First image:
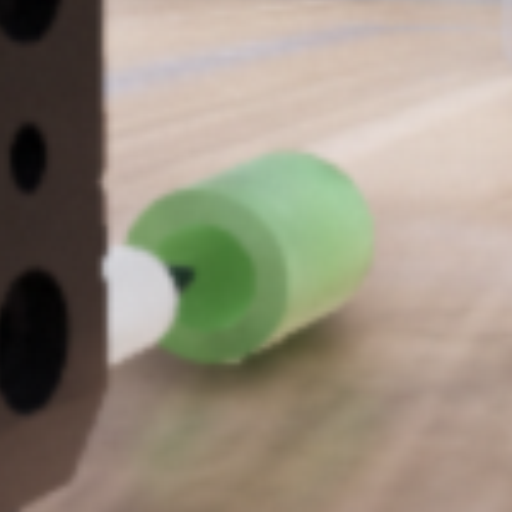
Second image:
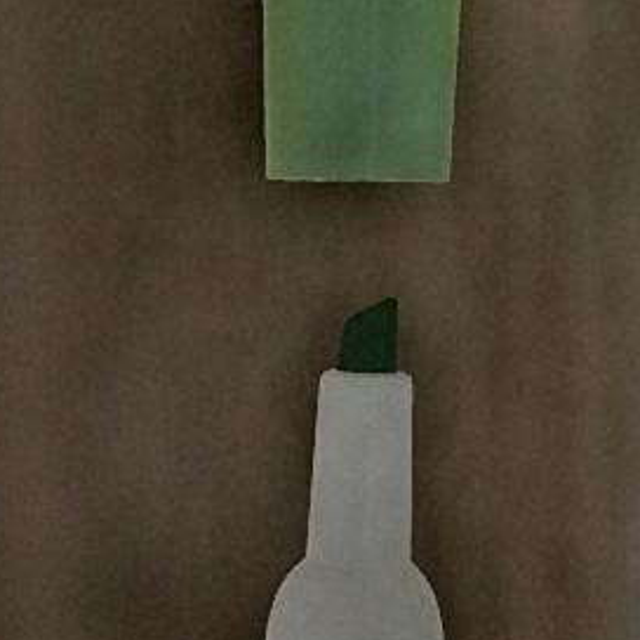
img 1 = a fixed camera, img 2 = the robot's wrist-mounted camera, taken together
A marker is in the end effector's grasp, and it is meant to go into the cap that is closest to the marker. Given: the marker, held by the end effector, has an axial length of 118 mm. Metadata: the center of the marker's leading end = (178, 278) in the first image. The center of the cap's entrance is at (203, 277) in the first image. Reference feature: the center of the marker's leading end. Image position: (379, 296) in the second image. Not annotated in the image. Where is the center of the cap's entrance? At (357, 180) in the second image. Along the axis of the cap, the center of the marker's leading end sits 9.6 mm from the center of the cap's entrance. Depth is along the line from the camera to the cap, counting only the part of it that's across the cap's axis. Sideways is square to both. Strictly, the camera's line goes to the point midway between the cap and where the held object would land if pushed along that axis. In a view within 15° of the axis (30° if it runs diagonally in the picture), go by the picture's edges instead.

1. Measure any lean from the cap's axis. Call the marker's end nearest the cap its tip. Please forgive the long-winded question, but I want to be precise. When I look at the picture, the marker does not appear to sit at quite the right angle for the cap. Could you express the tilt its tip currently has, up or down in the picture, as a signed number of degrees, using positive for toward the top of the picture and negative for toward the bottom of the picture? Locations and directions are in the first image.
-3°
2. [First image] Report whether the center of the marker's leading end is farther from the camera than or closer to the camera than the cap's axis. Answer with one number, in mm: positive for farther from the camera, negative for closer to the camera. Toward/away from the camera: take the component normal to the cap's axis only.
-2.7
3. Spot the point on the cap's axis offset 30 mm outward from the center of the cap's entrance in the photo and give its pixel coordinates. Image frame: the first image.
(30, 359)
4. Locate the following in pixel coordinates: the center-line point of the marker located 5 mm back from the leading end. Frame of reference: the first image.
(150, 288)
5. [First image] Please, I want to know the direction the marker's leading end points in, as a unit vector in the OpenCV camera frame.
[0.18, -0.20, 0.96]
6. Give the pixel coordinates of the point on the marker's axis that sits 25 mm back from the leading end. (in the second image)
(366, 582)
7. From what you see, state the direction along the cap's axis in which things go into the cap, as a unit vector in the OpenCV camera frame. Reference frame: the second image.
[0.02, -0.98, -0.22]
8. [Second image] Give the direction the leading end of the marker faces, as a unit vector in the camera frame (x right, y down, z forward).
[0.04, -0.98, -0.18]
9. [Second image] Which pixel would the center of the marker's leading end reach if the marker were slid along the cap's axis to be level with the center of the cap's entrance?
(382, 180)
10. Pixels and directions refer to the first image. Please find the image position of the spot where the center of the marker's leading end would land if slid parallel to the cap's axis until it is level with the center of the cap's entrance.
(224, 257)
